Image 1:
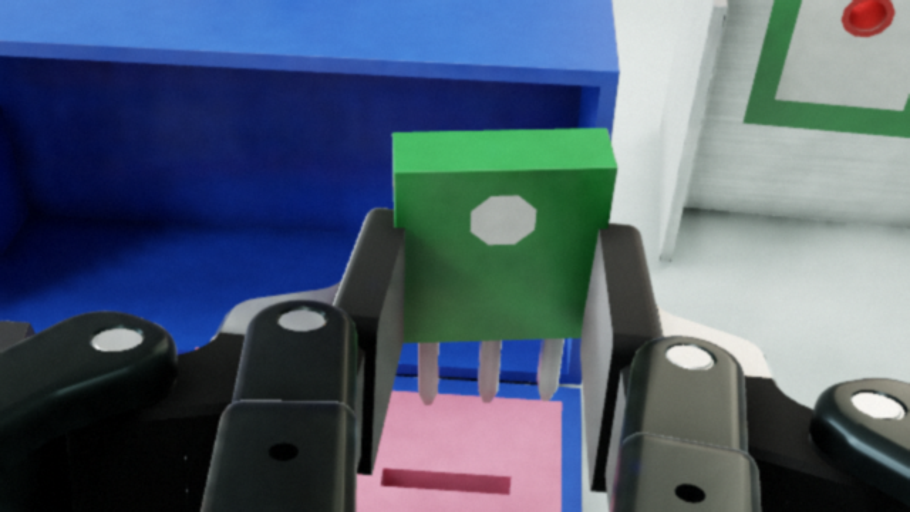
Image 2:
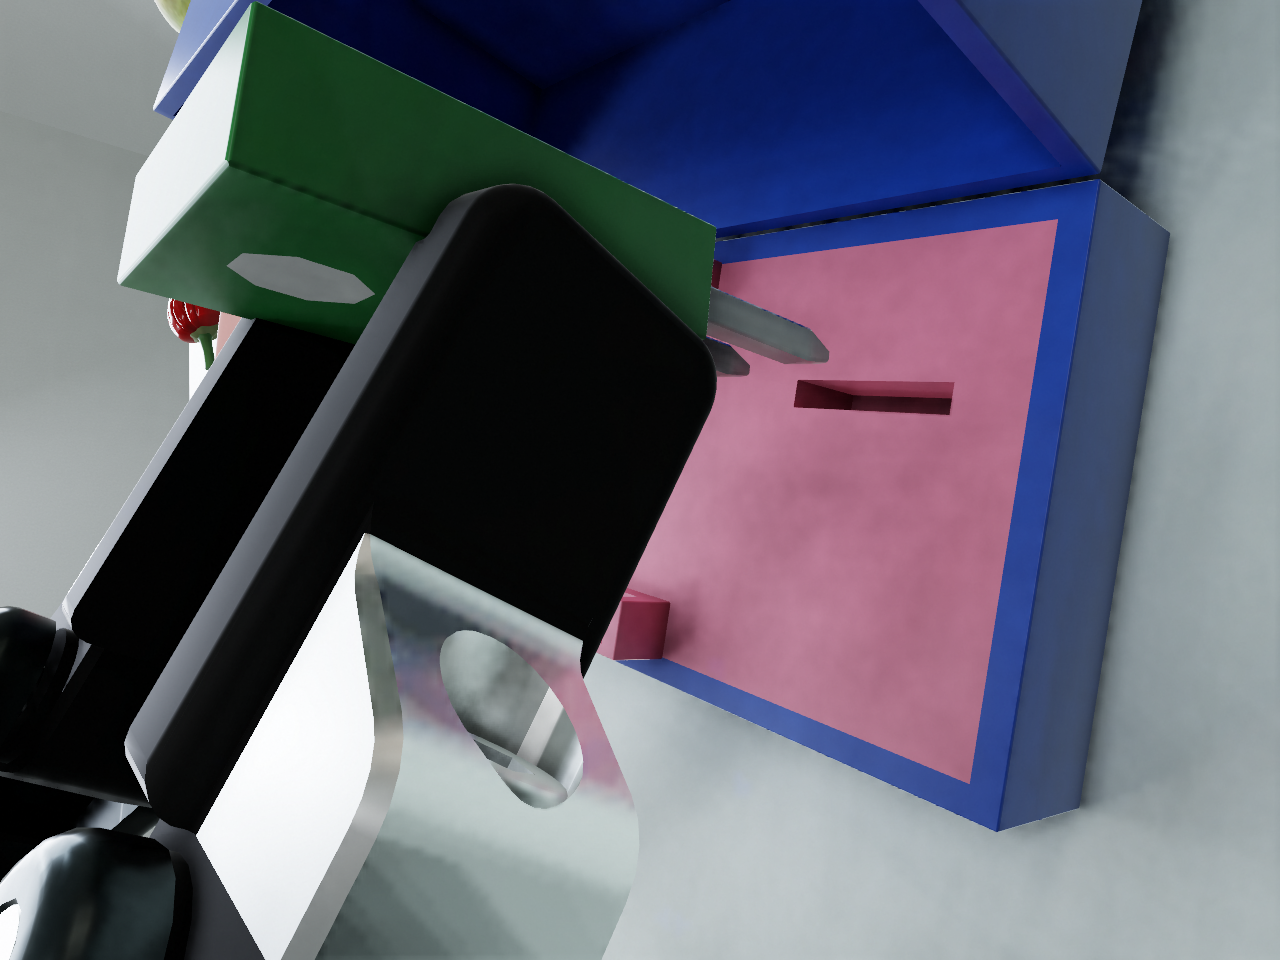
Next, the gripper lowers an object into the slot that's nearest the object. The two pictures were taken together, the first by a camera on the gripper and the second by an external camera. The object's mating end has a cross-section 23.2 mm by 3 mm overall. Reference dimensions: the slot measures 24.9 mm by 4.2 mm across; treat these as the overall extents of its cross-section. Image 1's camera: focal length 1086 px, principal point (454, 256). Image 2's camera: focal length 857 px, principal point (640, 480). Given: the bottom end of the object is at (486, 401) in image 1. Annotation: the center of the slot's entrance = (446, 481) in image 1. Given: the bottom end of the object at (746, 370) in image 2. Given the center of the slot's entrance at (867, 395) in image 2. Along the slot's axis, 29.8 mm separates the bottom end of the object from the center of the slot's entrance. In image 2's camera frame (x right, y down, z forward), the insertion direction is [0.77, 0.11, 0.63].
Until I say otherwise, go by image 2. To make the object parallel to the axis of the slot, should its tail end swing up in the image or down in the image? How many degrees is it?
Down, 2.9°
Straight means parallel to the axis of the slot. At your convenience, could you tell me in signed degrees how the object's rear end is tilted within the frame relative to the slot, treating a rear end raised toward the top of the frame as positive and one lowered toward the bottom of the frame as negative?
+2.9°
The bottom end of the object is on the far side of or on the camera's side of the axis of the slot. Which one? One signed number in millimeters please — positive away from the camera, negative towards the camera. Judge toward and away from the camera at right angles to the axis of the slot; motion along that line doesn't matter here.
-7.3
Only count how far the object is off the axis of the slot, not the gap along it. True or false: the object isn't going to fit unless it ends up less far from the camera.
False
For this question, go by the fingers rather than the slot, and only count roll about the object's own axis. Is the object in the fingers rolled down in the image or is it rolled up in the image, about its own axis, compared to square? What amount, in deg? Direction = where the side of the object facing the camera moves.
Up, 8.7°
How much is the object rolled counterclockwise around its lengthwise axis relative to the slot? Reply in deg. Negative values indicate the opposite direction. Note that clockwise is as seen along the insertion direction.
7.8
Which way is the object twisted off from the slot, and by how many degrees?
Counterclockwise, 7.8°
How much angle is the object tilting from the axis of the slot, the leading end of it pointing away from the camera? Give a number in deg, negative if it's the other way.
0.1
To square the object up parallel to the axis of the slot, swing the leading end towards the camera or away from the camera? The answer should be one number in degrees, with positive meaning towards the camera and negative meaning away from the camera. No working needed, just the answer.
0.1
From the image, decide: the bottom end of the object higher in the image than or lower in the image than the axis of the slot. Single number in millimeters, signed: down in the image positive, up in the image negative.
0.9
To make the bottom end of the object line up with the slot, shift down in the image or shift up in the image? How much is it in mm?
Up, 0.9 mm
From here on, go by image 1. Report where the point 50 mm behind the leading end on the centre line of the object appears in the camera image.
(502, 172)
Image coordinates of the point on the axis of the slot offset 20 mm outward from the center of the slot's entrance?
(446, 420)
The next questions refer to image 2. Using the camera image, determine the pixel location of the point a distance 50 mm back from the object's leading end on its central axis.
(237, 192)
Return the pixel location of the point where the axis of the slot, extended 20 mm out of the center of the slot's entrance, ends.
(764, 366)
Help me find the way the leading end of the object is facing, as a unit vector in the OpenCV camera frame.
[0.76, 0.16, 0.64]
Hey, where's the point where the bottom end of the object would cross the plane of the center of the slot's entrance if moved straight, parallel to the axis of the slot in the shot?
(910, 415)
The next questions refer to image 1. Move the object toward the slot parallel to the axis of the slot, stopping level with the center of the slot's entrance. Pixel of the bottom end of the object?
(482, 494)
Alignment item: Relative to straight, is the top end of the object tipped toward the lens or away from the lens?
The top end is tipped 2.8° away from the lens.
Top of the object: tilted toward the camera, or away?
Away
